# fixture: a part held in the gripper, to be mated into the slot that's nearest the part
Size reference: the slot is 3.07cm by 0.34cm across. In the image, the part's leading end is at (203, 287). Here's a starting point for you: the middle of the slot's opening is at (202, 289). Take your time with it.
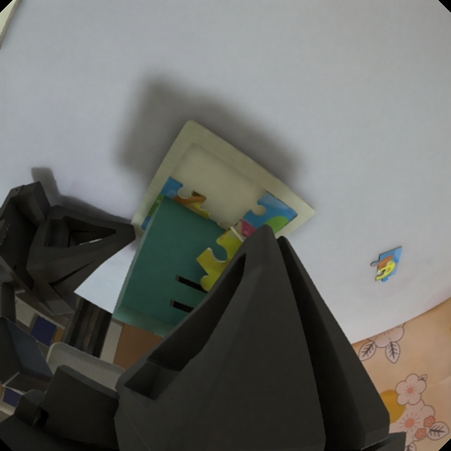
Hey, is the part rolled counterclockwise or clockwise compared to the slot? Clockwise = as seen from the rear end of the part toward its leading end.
Clockwise

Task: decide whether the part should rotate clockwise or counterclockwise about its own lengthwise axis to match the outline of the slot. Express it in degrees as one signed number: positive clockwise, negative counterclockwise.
-34

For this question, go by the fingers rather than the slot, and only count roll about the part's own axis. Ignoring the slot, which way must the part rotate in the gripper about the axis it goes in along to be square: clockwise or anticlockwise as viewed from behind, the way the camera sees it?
anticlockwise

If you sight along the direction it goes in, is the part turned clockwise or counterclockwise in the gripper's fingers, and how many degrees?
Clockwise, 25 degrees

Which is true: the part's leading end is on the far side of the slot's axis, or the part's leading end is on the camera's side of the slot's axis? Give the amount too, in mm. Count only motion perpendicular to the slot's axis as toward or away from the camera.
0.4 mm to the far side

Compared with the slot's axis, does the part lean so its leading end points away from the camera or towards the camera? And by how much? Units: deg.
1° towards

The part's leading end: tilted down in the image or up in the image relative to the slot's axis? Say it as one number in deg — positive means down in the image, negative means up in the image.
0
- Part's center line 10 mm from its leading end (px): (214, 280)
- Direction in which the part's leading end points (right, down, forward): [-0.60, 0.57, 0.56]
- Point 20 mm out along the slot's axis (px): (223, 274)
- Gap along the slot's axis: 1.2 mm
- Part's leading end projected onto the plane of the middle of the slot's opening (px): (202, 287)
